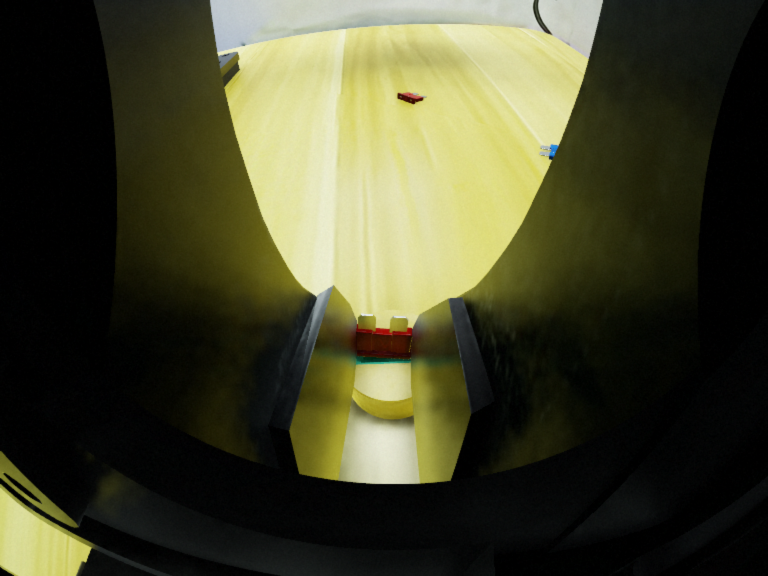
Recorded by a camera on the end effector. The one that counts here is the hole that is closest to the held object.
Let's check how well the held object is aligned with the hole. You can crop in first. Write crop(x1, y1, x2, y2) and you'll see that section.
crop(320, 280, 460, 420)
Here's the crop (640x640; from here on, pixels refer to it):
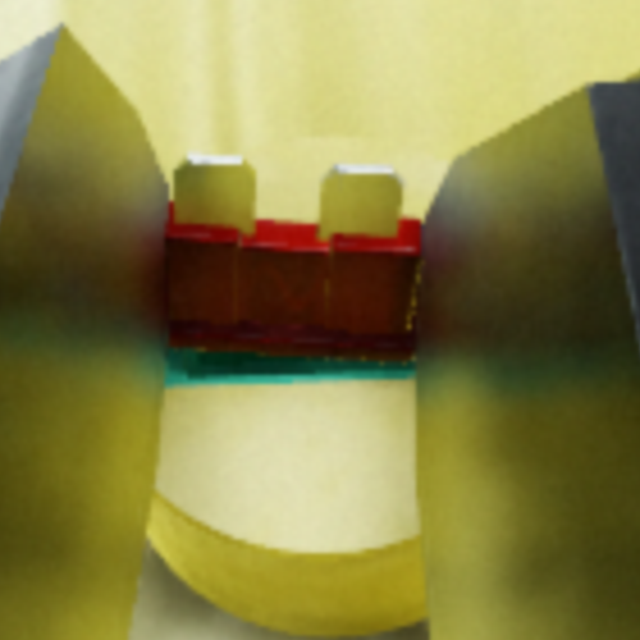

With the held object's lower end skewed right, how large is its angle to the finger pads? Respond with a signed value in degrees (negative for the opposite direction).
0

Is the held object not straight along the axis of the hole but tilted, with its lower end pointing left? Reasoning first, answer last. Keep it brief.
Lower end at (280, 324)
10 mm back along its center line: (284, 247)
If it were straight, that would be at (270, 254)
The difference has a component of 14.6 px right
At about 15.12 px/mm, that's 14.6 / 15.12 = 1.0 mm
Its rear end leans asin(1.0 / 10) = 6° that way, so its lower end points left
=> yes

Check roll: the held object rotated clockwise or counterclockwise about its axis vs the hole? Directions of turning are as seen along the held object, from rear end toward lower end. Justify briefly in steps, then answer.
Across its lower end, its midline runs from (144, 314) to (415, 332)
Matched to the hole, that would run from (143, 322) to (415, 324)
So it's rolled about 4° clockwise
=> clockwise

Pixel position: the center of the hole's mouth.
(326, 331)

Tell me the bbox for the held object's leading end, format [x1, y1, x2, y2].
[140, 282, 416, 365]

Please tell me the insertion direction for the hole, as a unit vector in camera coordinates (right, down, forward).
[0.06, 0.61, 0.79]

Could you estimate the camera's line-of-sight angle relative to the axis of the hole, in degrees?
27

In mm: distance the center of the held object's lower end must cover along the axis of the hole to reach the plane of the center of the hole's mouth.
1.9 mm

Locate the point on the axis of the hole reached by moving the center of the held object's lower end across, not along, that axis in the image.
(325, 319)
